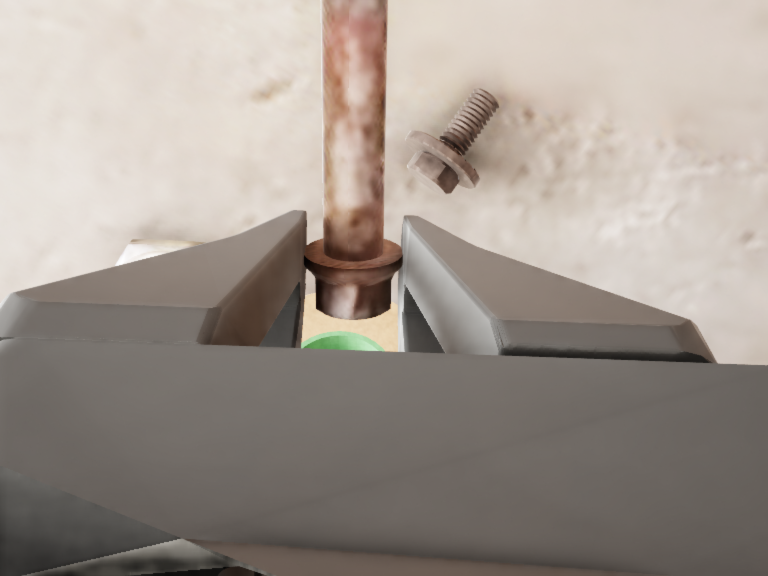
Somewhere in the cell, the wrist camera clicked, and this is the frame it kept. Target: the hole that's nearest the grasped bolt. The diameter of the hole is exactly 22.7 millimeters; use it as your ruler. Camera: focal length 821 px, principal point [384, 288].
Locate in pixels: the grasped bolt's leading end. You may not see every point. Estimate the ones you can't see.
[353, 305]
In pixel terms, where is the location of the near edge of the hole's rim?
[339, 428]
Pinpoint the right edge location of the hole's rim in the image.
[391, 378]
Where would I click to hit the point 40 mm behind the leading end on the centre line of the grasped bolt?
[354, 71]
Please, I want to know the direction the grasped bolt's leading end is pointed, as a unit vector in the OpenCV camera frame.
[-0.02, 0.92, 0.38]
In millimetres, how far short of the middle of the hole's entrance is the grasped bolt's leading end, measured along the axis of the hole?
35.8 mm
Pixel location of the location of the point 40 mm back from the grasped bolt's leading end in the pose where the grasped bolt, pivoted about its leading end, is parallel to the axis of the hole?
[351, 136]
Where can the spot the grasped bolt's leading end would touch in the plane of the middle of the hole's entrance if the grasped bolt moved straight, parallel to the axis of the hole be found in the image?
[354, 403]
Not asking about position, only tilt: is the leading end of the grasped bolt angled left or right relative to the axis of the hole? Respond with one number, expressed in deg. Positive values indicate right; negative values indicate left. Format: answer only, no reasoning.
-1
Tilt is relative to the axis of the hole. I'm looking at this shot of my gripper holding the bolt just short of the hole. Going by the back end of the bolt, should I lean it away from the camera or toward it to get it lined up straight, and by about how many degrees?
Toward the camera, 31°
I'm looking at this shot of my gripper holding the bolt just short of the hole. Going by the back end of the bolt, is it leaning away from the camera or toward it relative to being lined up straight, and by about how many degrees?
Away from the camera, 31°
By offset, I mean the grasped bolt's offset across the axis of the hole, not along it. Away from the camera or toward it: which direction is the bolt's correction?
Away from the camera.
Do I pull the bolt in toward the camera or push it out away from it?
Push it out away from the camera, 5.7 mm.
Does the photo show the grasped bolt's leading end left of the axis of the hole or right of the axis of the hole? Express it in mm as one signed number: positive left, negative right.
-3.2
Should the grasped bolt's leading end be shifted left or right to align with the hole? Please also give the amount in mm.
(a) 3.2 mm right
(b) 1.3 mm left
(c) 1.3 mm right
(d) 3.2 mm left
d
